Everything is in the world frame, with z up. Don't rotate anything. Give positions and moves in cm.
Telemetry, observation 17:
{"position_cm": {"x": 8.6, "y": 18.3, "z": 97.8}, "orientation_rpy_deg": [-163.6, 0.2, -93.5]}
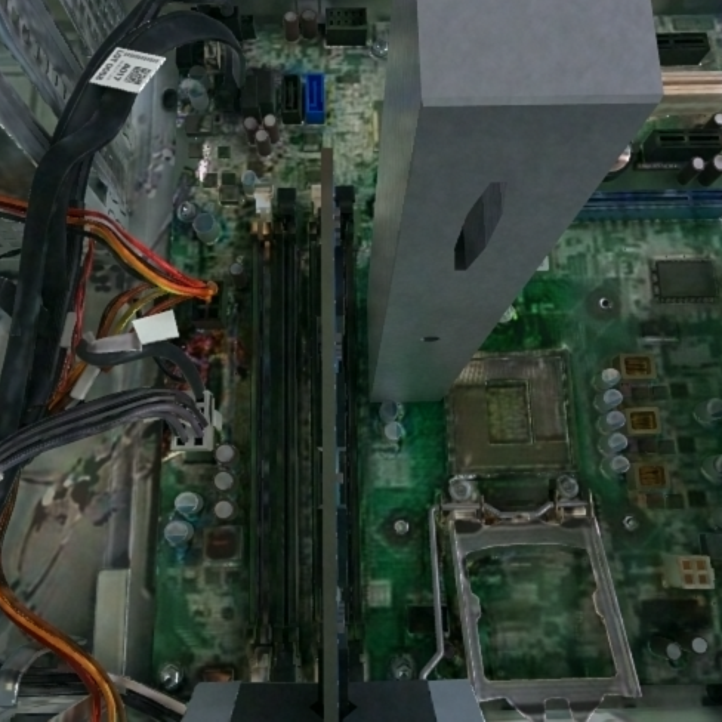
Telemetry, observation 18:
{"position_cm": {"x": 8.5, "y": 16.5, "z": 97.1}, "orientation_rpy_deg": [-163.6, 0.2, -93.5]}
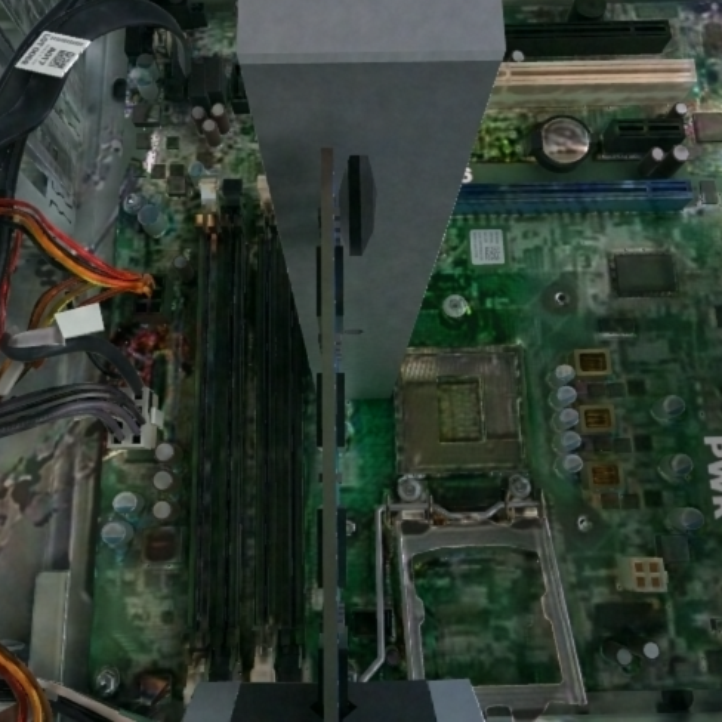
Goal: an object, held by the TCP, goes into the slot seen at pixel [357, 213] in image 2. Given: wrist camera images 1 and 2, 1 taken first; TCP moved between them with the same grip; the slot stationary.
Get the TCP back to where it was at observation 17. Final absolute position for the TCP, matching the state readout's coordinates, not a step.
{"x": 8.6, "y": 18.3, "z": 97.8}
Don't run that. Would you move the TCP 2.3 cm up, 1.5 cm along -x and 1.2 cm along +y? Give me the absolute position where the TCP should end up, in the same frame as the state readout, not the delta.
{"x": 7.0, "y": 17.7, "z": 99.4}
